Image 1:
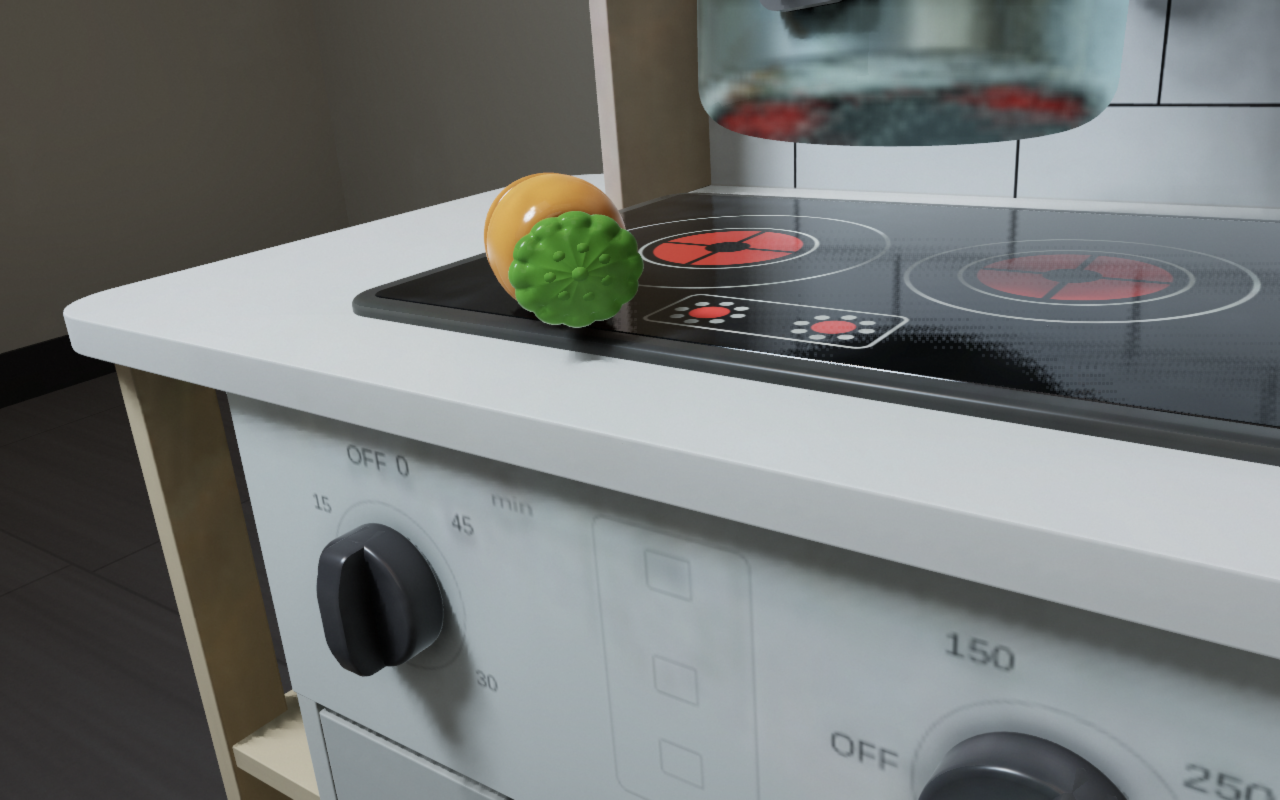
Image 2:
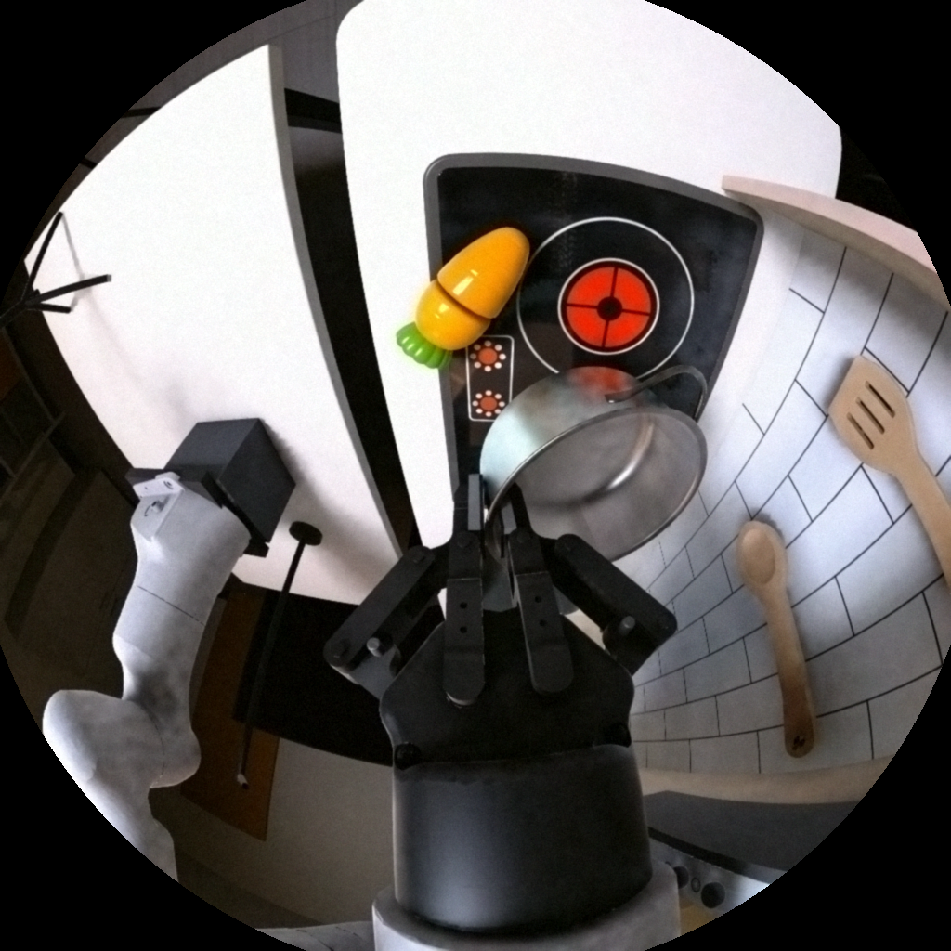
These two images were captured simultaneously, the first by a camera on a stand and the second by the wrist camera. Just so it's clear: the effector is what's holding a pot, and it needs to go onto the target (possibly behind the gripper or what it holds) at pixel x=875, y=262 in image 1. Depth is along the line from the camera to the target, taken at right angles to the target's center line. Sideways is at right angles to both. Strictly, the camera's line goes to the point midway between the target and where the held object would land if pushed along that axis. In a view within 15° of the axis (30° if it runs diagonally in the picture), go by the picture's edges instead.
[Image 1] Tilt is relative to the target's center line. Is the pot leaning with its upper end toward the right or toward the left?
Its upper end is leaning toward the right.
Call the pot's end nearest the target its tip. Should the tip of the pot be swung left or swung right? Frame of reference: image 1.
It should be swung right.
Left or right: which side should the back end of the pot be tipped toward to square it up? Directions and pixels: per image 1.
Left
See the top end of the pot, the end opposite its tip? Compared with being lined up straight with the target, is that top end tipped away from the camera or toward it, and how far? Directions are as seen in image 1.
Away from the camera, 14 degrees.
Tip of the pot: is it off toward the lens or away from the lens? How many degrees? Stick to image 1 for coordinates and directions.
Toward the lens, 14°
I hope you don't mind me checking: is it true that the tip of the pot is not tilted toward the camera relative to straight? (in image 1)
No
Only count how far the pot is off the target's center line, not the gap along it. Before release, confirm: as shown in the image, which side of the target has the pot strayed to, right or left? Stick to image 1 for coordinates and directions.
Right
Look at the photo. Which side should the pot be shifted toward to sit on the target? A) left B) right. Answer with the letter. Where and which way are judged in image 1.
A
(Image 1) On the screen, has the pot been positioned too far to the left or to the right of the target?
It has been positioned too far to the right.
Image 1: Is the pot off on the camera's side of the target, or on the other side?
the camera's side
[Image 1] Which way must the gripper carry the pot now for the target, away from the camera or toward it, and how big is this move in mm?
Away from the camera, 19.4 mm.
